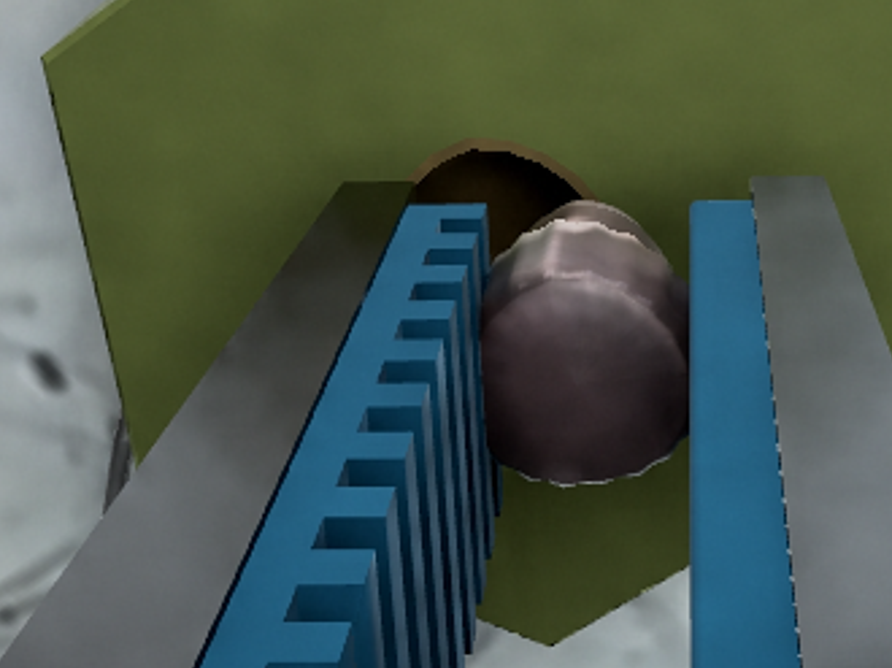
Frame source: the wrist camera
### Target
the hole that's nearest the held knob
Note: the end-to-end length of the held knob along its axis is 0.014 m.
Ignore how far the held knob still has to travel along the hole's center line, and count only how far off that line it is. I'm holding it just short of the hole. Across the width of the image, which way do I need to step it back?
To the left.
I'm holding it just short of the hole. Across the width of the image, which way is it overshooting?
To the right.
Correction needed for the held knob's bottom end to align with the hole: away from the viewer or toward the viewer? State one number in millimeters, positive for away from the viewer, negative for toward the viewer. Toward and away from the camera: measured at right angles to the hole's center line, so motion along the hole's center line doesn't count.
4
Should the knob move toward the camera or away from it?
away
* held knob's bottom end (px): (590, 262)
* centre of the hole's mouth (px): (496, 254)
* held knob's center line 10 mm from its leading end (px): (581, 344)
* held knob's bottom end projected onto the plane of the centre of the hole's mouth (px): (595, 212)
